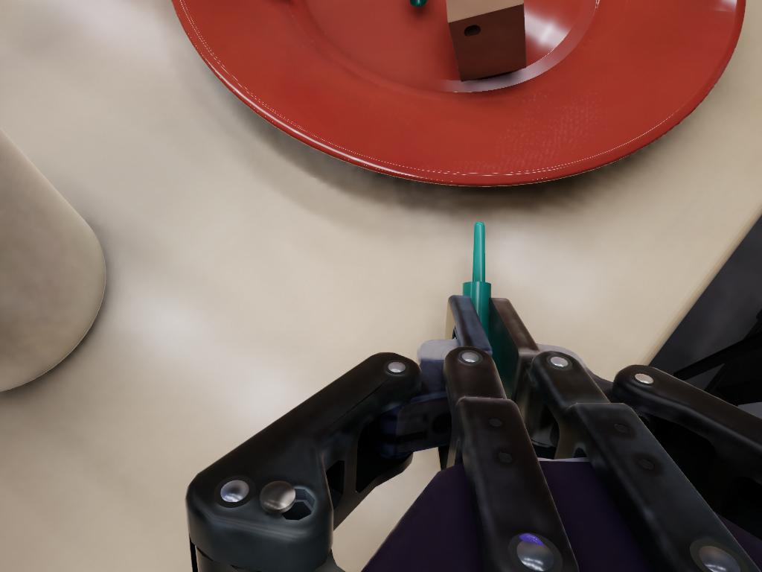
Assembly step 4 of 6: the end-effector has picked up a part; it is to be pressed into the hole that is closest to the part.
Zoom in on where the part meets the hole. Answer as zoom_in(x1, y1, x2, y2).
zoom_in(240, 0, 620, 380)
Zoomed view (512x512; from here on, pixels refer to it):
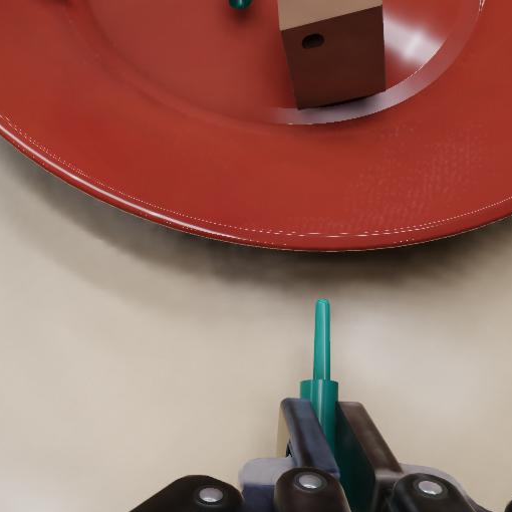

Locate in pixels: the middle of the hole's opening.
(312, 41)

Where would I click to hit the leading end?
(322, 299)

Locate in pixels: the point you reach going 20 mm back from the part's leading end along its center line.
(321, 375)

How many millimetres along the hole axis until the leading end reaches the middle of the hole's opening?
83.9 mm

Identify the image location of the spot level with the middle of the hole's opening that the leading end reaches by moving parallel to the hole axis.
(300, 43)

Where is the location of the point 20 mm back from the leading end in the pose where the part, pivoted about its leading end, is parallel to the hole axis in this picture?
(329, 372)

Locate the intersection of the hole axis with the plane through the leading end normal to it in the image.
(337, 298)

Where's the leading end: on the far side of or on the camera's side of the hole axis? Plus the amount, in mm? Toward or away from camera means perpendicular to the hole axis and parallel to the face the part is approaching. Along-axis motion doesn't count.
0.1 mm to the far side

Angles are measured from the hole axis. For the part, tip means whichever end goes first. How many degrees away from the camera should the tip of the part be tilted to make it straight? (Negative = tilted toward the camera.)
7°

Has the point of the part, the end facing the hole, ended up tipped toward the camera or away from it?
Toward the camera

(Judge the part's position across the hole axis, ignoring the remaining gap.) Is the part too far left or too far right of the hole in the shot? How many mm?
Left, 3.7 mm

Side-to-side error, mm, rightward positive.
-3.7 mm
